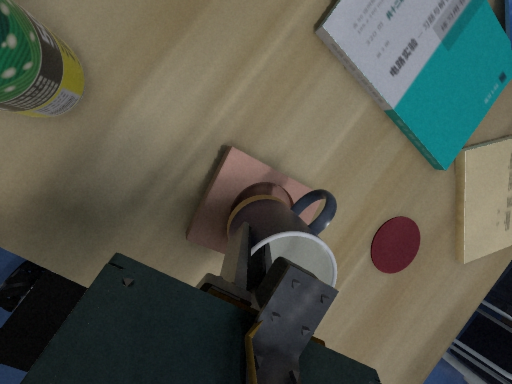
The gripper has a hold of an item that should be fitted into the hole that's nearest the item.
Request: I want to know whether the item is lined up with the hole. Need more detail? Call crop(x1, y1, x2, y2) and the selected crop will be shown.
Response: crop(170, 140, 340, 310)
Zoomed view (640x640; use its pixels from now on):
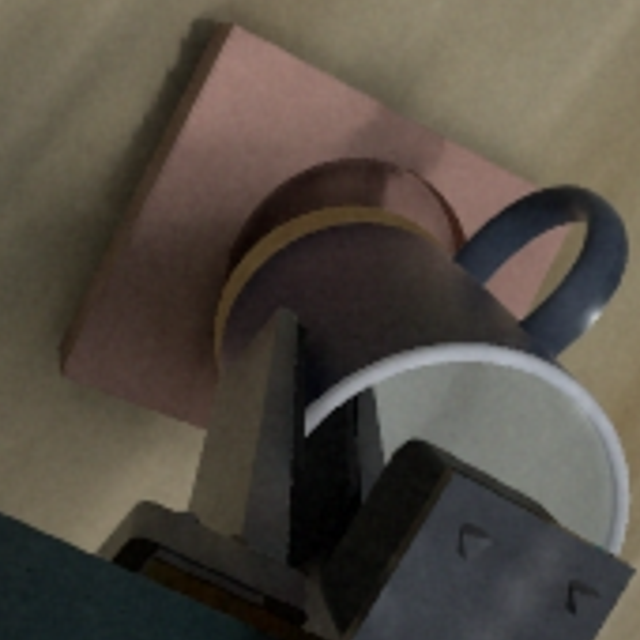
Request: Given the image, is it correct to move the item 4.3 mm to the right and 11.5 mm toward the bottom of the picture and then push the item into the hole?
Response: Not yet. That move goes the wrong way. Tilt the item's tail end 6 deg to the right and 4 deg toward the top of the picture, pivoting on its leading end. Shift the item 4.3 mm to the right and 11.5 mm toward the top of the picture. Then guide it straight in.
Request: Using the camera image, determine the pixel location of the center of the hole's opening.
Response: (351, 286)
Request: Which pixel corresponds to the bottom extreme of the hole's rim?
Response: (351, 407)
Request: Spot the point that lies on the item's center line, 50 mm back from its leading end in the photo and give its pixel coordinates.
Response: (384, 409)
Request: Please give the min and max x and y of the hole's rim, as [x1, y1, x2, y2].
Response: [224, 159, 470, 408]
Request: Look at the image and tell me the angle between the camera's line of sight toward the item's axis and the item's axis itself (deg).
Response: 25 deg
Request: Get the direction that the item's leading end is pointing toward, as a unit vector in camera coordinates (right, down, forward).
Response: [-0.17, -0.25, 0.95]
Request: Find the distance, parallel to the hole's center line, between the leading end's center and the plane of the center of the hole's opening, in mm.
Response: Hard to tell at this size: about 0 to 15 mm. A closer look would help.
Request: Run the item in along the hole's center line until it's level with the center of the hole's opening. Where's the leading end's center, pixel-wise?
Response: (338, 323)
